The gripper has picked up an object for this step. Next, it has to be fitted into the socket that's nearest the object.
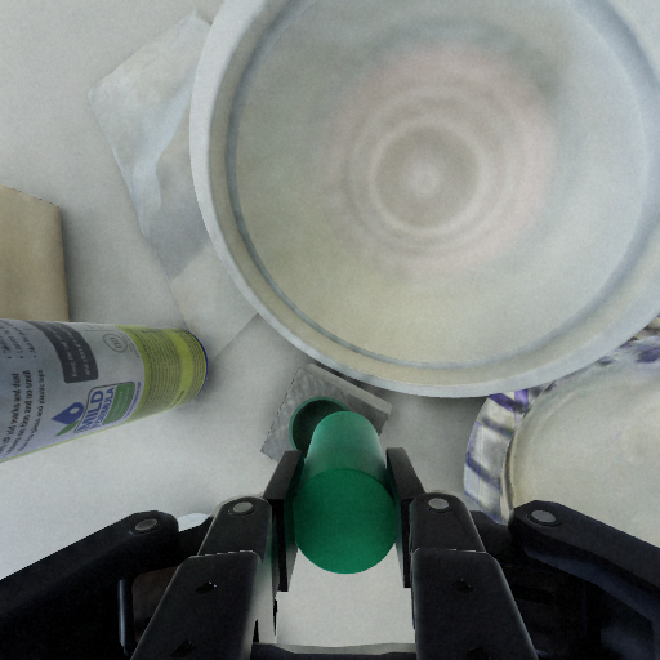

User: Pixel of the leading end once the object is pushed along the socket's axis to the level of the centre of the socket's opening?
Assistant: [349, 436]

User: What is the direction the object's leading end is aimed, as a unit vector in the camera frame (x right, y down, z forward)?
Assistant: [0.05, -0.03, 1.00]

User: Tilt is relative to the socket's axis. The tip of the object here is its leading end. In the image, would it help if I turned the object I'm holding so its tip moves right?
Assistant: Yes

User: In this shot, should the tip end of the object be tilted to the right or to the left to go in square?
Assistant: It should be tilted to the right.

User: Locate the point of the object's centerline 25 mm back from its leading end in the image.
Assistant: [345, 468]

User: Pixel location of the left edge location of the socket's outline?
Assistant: [291, 430]

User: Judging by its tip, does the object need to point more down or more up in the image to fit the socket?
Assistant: down

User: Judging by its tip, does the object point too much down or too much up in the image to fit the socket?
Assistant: up

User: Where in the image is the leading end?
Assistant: [345, 443]

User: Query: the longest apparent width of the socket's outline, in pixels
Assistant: 67

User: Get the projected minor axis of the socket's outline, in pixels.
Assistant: 62

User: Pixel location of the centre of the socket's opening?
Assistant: [323, 432]

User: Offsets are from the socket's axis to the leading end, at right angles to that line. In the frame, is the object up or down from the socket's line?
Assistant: It's down from the line in the frame.

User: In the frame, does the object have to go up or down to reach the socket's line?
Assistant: It has to go up in the frame.

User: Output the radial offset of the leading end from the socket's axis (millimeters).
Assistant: 12.8
